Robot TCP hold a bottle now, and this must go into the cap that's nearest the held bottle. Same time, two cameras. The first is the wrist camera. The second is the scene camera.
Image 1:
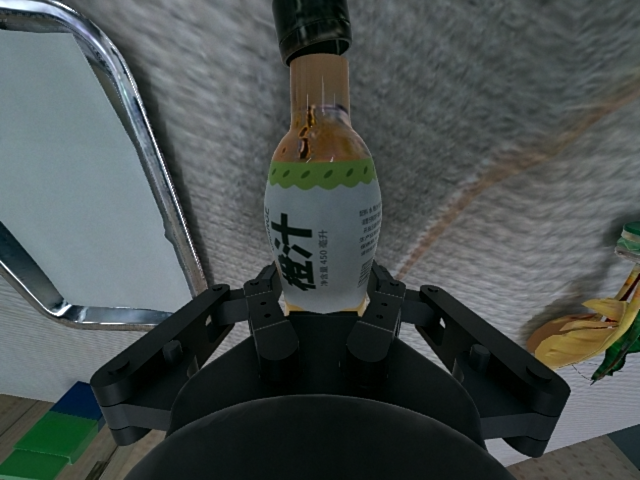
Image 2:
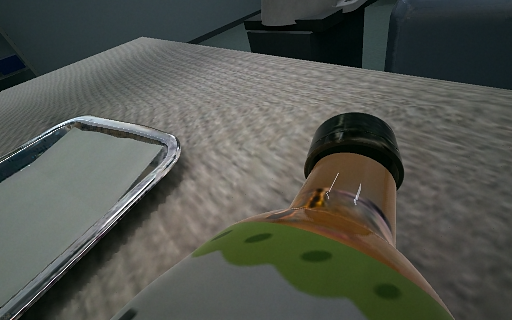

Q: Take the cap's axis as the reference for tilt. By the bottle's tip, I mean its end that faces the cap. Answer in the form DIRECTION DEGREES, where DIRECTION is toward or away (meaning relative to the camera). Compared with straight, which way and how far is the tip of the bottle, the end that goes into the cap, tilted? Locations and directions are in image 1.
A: away 2
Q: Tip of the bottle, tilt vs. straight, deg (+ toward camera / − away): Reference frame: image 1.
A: -2°
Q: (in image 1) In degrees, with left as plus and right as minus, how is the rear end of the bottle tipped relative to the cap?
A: +10°
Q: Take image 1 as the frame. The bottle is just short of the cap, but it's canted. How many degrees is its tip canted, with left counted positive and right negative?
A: -10°
